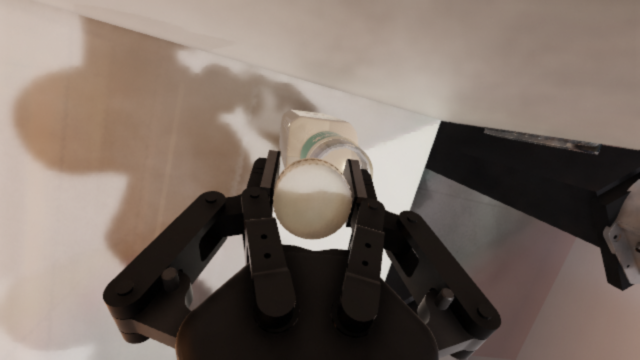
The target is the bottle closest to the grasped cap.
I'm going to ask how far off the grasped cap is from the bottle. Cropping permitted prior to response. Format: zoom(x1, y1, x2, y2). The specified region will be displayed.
zoom(170, 120, 370, 320)
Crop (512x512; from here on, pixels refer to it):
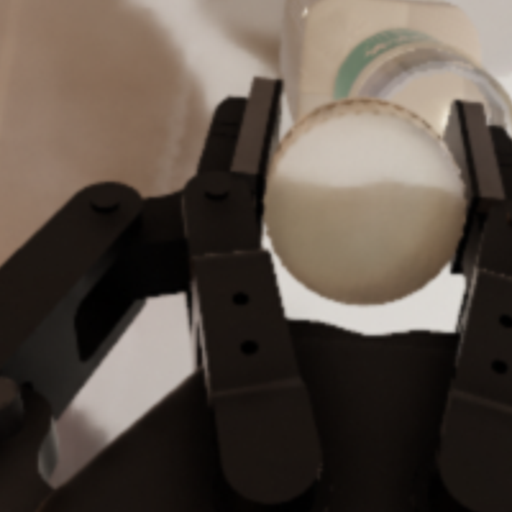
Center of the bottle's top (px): (442, 140)
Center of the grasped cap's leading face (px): (361, 189)
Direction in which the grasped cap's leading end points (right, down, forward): [-0.07, -0.18, 0.98]
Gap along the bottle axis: 14 mm
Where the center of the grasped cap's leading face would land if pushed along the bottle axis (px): (353, 171)
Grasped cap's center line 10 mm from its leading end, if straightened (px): (368, 204)

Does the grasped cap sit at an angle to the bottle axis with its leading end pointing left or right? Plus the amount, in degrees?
5.4° right

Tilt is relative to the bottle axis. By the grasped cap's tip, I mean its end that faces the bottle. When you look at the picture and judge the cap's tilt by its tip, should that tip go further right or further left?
The tip should go further left.

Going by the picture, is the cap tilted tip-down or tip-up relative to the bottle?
tip-down

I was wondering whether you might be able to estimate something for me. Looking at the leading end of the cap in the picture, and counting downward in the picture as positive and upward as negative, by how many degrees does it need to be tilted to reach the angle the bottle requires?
-4.9°

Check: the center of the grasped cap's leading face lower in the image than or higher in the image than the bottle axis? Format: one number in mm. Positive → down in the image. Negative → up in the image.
+7

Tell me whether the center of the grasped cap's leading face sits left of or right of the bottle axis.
Left

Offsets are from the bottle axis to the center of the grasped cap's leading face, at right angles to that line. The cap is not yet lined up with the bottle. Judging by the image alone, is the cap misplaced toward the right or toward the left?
Toward the left
